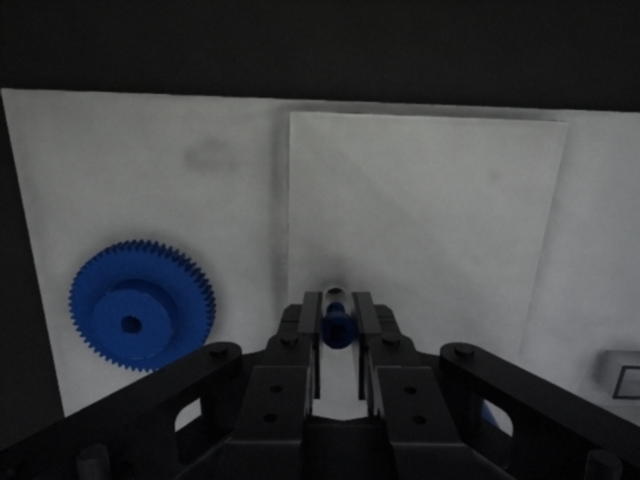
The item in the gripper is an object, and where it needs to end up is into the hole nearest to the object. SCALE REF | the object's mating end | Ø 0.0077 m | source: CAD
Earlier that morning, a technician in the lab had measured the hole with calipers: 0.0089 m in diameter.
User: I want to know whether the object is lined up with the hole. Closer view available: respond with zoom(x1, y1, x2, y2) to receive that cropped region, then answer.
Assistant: zoom(280, 290, 380, 390)
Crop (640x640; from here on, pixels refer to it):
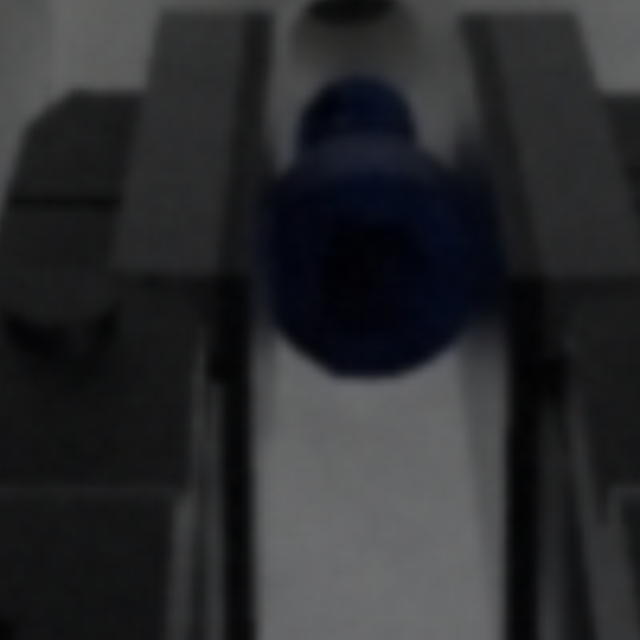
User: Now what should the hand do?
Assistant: Tilt the object's back end 11° away from the viewer, pivoting on its leading end. Shift the object 3.6 mm toward the viewer. Then slide it straight in.
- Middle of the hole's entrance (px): (355, 52)
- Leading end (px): (356, 133)
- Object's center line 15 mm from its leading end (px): (364, 209)
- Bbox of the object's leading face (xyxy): [295, 74, 417, 191]
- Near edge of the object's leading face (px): (350, 74)
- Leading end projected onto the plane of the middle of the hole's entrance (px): (353, 102)
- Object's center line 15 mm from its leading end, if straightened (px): (368, 254)
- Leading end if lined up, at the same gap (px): (358, 82)
